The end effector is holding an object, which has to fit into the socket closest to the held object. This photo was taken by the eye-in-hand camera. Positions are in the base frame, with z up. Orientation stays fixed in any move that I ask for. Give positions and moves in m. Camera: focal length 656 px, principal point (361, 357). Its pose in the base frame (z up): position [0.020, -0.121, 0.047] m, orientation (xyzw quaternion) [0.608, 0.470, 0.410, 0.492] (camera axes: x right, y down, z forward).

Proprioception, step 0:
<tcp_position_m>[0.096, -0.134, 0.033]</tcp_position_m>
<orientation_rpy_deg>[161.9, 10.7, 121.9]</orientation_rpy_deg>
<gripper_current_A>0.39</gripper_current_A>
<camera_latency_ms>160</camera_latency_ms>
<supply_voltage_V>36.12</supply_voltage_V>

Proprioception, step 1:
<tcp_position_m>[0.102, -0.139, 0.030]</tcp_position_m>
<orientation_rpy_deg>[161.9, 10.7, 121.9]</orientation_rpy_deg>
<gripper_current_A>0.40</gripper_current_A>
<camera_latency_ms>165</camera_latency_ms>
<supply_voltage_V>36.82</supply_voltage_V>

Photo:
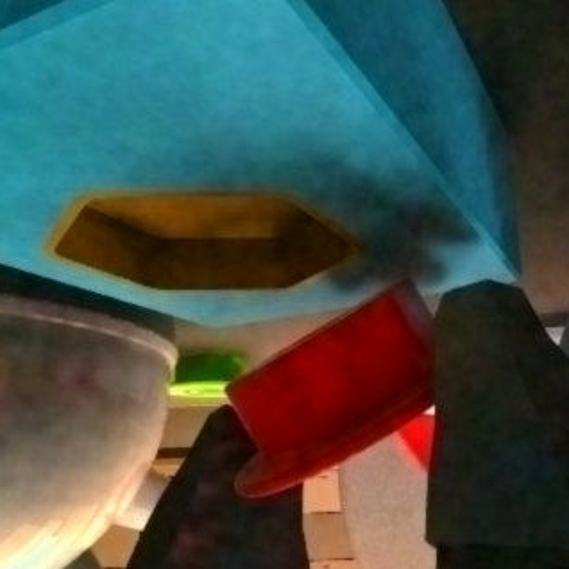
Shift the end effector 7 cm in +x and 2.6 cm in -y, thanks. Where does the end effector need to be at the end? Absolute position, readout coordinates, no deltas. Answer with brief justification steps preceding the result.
Now at [0.102, -0.139, 0.030]
Move by [0.070, -0.026, 0.000]
x: 0.102 + 0.070 = 0.172
y: -0.139 - 0.026 = -0.165
z: 0.030 + 0.000 = 0.030
=> [0.172, -0.165, 0.030]
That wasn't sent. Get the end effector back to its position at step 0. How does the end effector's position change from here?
[-0.006, 0.005, 0.003]
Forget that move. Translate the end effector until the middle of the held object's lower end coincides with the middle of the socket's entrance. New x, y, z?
[0.092, -0.149, 0.022]
